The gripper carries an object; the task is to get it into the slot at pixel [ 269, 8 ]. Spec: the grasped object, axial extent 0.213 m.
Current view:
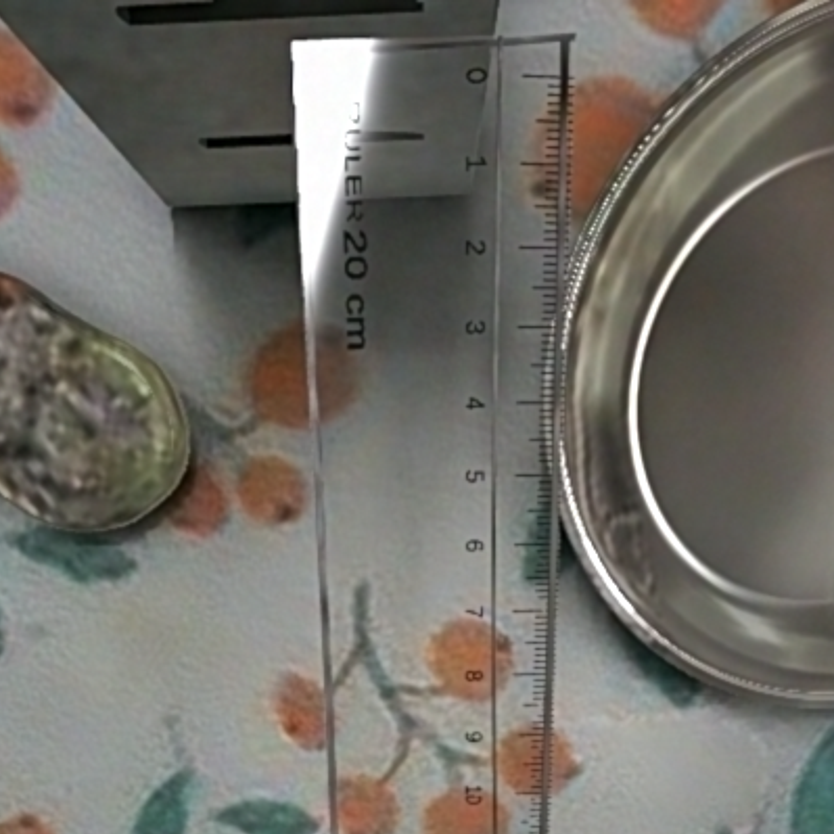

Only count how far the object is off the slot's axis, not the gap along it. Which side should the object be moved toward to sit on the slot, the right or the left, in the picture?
left

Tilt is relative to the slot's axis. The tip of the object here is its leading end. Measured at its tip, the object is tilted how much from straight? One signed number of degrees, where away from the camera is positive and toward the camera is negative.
+2°

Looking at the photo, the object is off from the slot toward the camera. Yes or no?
Yes

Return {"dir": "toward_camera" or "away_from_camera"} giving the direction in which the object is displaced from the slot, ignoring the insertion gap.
{"dir": "toward_camera"}
